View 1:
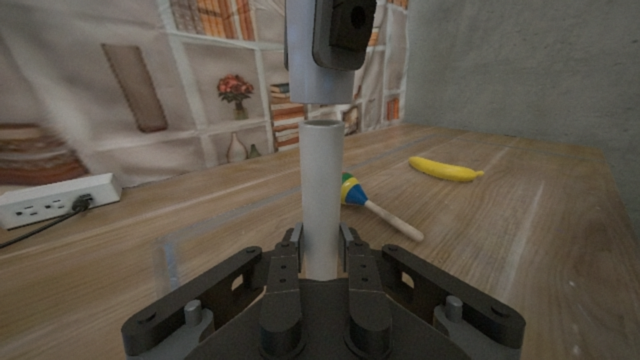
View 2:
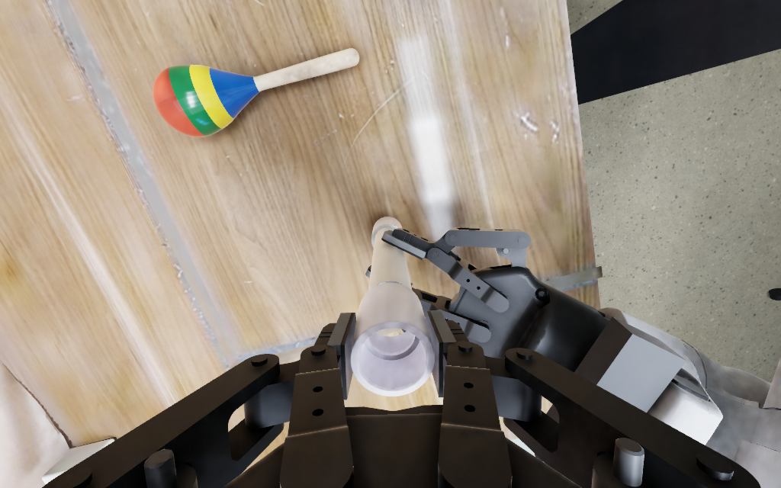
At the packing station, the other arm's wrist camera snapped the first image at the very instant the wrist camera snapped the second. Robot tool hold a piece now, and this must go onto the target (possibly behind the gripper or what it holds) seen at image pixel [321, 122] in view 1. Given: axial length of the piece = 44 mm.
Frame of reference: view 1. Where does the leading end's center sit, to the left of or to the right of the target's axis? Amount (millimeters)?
left, 0.2 mm
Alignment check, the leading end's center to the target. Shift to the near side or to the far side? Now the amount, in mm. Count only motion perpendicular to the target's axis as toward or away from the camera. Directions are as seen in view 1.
near side, 0.1 mm
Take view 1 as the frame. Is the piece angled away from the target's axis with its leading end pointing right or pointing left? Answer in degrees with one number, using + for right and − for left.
-2
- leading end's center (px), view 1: (321, 102)
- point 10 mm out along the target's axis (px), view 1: (321, 103)
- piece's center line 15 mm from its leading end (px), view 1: (321, 71)
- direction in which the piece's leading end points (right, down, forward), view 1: [-0.02, 0.90, 0.43]
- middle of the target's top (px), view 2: (390, 303)
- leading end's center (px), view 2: (390, 312)
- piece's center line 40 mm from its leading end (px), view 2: (392, 355)
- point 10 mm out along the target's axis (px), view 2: (390, 311)
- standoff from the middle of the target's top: 10.6 mm
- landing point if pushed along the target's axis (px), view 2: (390, 303)
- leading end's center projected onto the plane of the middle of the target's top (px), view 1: (321, 122)
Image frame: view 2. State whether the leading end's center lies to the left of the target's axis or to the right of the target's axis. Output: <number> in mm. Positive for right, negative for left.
-0.2
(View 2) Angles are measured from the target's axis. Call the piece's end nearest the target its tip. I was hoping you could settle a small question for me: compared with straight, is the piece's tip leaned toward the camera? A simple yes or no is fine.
No
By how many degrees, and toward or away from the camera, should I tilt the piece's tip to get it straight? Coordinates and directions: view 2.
2 degrees, toward the camera.
